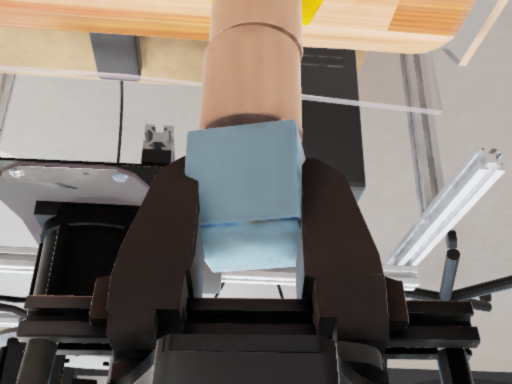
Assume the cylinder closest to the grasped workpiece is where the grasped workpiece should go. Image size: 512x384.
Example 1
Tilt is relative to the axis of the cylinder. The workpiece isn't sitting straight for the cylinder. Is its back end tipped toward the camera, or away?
Toward
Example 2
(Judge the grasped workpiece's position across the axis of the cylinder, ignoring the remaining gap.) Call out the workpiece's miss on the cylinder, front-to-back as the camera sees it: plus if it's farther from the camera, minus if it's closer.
+1 mm
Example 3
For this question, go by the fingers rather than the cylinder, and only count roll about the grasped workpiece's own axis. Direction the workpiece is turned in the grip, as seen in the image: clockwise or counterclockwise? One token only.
counterclockwise
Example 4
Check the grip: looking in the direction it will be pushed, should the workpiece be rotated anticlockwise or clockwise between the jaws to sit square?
It should be rotated clockwise between the jaws.
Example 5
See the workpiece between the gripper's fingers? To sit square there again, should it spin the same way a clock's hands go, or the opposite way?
It should spin the same way as a clock's hands, by 12°.
